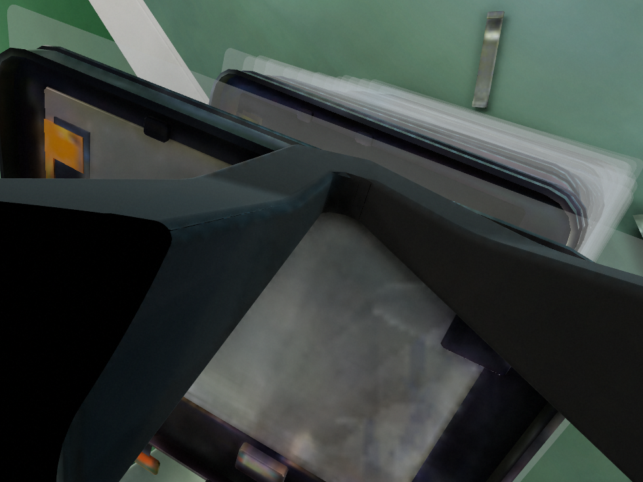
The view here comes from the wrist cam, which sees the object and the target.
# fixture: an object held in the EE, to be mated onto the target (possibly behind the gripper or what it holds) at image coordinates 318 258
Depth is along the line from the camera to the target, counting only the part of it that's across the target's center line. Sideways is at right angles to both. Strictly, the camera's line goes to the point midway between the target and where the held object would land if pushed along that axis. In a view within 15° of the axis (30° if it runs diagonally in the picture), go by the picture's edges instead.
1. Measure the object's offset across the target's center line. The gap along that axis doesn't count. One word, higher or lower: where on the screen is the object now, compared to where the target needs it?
lower

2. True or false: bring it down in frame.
False

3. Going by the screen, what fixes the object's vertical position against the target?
Bring it higher

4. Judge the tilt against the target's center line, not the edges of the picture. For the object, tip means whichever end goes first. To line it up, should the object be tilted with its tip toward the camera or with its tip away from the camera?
Tilt it 5.3° with its tip toward the camera.

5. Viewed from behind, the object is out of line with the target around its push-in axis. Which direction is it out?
Clockwise

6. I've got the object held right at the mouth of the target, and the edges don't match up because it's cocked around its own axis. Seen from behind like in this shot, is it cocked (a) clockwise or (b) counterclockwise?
a

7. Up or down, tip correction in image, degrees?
Down 14.1°

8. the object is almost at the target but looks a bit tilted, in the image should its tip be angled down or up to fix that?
its tip should be angled down.

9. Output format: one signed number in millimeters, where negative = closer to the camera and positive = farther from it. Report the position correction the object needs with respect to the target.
5.3

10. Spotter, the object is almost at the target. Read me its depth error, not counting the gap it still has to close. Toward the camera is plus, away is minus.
+5.3 mm

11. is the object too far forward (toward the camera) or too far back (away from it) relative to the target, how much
too far forward, 5.3 mm
